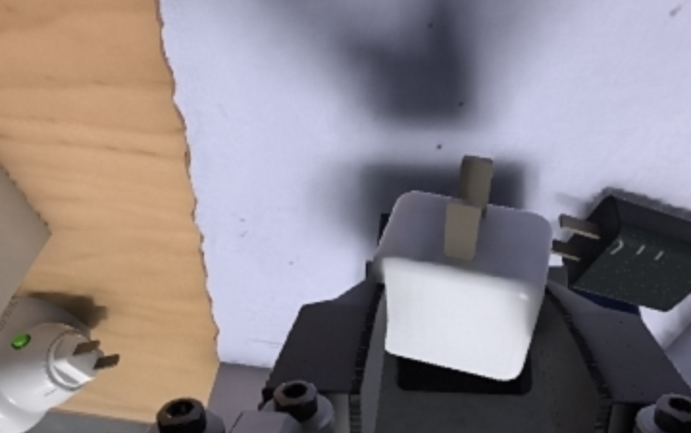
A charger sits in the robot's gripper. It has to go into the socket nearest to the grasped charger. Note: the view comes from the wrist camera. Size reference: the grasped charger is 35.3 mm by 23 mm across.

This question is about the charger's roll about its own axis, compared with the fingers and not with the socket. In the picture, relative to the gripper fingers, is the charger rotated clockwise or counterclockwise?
It's rotated clockwise.

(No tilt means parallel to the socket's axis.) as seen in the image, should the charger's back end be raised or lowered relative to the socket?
it should be lowered.

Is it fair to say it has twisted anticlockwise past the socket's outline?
No

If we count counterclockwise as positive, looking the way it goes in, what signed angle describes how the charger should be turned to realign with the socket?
13°

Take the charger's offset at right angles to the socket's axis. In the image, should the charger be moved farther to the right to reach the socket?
Yes

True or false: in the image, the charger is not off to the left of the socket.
False
